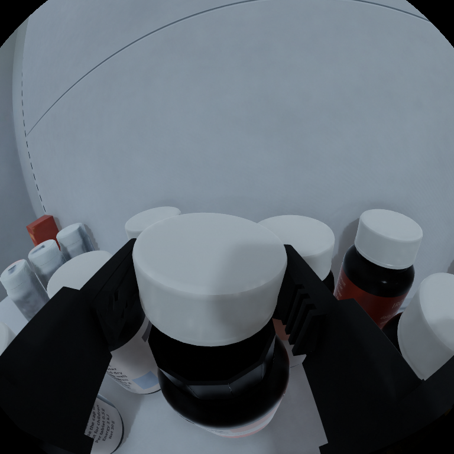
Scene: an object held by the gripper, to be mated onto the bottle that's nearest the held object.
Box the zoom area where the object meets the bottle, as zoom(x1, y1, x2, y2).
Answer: zoom(80, 204, 330, 454)
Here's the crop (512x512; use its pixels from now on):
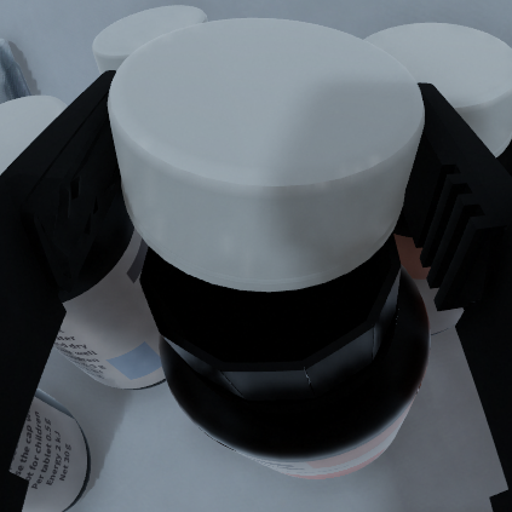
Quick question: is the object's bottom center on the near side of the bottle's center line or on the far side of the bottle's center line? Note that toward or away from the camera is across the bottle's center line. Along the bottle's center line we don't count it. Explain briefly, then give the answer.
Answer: Bottom at (263, 171), bottle at (265, 253)
Gap along the axis ≈ 6.0 mm
Pushed straight on, it lands at (269, 194)
Its miss has a component of 55.6 px to the far side
Scale that way ≈ 4.39 px/mm
Offset = 55.6 / 4.39 = 12.7 mm
Answer: Far side
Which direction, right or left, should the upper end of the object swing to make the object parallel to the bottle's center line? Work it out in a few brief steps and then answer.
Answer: Bottom at (263, 171)
10 mm back along its center line: (265, 124)
If it were straight, that would be at (253, 125)
The difference has a component of 12.1 px right
At about 6.33 px/mm, that's 12.1 / 6.33 = 1.9 mm
Its upper end leans asin(1.9 / 10) = 11° that way, so its bottom points left
Answer: Left
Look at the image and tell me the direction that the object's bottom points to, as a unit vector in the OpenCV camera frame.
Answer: [-0.08, 0.90, 0.42]
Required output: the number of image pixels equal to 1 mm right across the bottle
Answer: 6.3
